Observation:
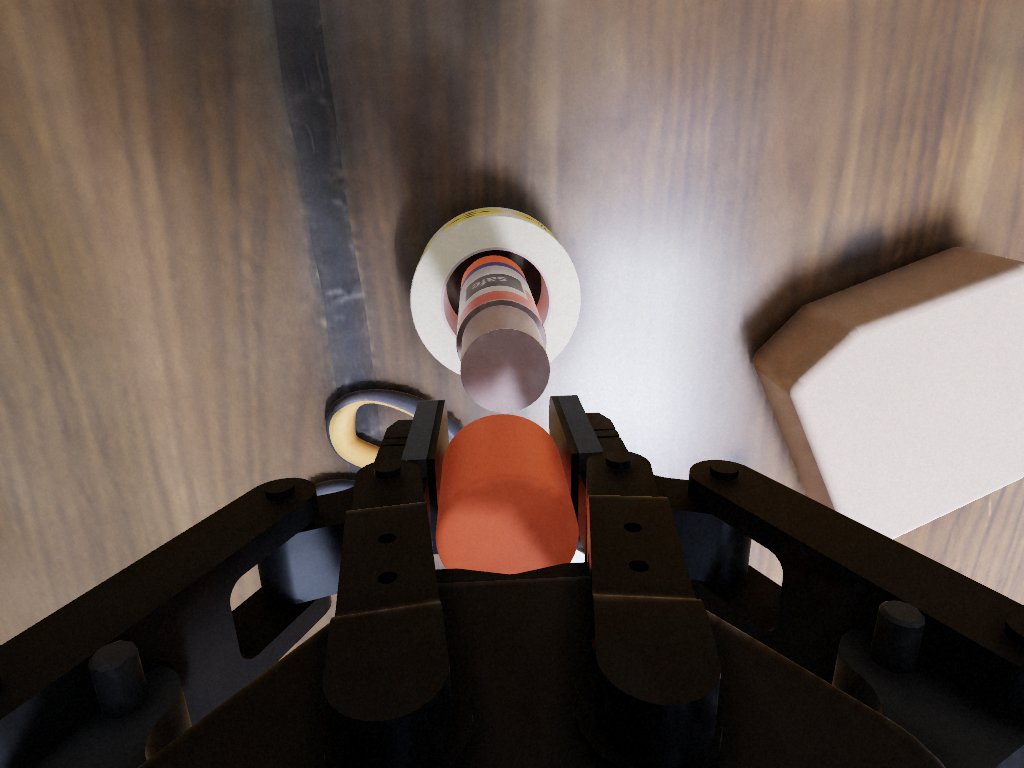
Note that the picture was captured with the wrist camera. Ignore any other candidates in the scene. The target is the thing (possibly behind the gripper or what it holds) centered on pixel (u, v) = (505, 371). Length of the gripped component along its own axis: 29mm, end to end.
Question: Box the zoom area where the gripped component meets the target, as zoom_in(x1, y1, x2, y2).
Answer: zoom_in(280, 300, 610, 630)
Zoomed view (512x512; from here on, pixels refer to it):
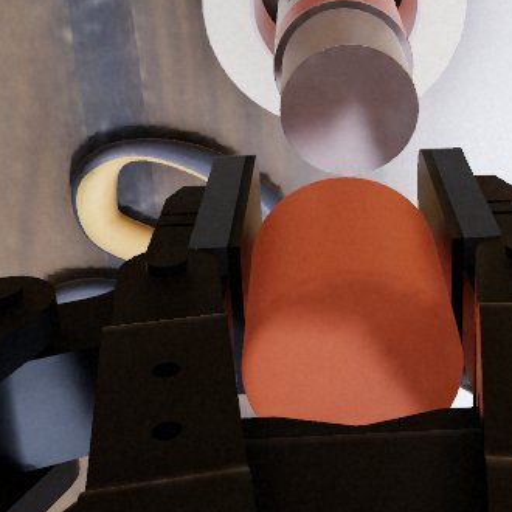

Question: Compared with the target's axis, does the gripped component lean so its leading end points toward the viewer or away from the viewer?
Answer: Away

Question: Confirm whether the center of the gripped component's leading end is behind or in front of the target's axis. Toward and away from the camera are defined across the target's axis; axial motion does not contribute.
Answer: Behind

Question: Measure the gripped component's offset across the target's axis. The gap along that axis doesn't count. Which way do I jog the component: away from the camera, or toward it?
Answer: toward

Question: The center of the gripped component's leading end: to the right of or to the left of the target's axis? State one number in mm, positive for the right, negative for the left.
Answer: -3

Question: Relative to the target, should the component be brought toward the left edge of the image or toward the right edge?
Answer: It should be brought toward the right edge.
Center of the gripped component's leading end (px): (344, 261)
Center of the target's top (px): (349, 111)
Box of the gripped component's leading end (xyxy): [251, 176, 435, 341]
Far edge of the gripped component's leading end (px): (353, 341)
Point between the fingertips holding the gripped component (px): (340, 222)
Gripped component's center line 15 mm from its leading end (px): (348, 314)
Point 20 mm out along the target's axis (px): (356, 157)
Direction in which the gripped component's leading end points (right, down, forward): [-0.05, -0.34, 0.94]
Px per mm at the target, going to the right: 5.9
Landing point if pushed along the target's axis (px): (337, 177)
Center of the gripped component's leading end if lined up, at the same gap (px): (359, 185)
